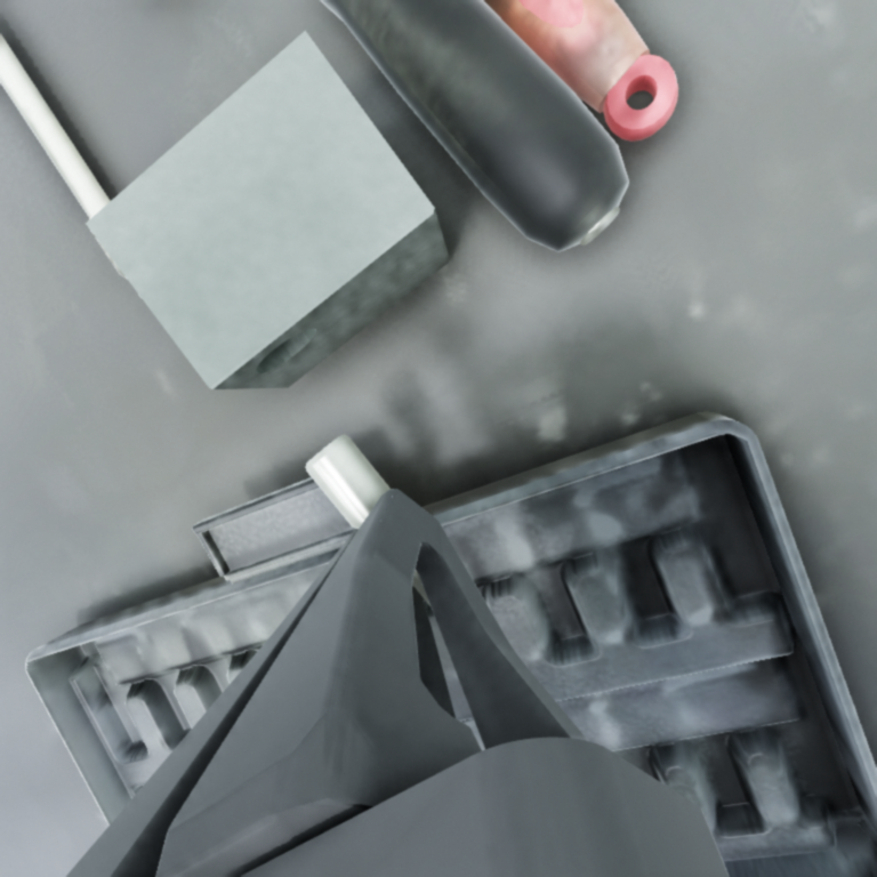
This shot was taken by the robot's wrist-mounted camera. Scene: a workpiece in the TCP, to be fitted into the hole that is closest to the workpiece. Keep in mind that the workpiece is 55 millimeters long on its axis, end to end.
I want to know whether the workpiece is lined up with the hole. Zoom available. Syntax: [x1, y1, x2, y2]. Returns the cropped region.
[150, 290, 400, 540]
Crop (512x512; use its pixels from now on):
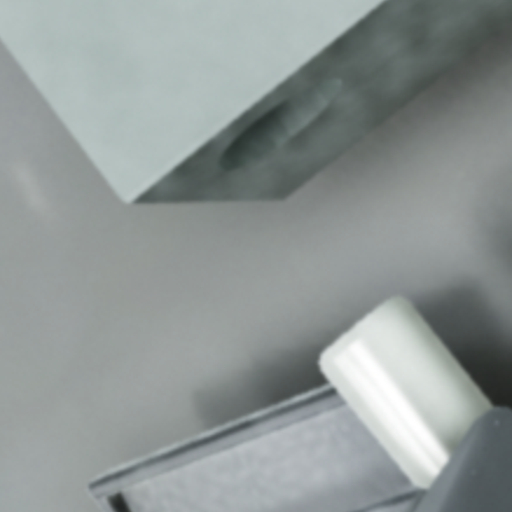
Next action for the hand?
Swing the workpiece's tail end 3.1° to the left, pivoting on its leading end. Shift the workpiece 5.8 mm to the right. Then guide it straight in.
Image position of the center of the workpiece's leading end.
(356, 325)
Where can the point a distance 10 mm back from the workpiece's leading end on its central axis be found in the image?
(419, 401)
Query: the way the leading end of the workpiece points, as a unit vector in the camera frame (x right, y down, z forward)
[-0.63, -0.77, -0.06]
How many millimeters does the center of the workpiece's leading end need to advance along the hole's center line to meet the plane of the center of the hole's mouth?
21.1 mm
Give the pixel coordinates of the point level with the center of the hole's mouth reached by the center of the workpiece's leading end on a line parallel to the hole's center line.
(231, 158)
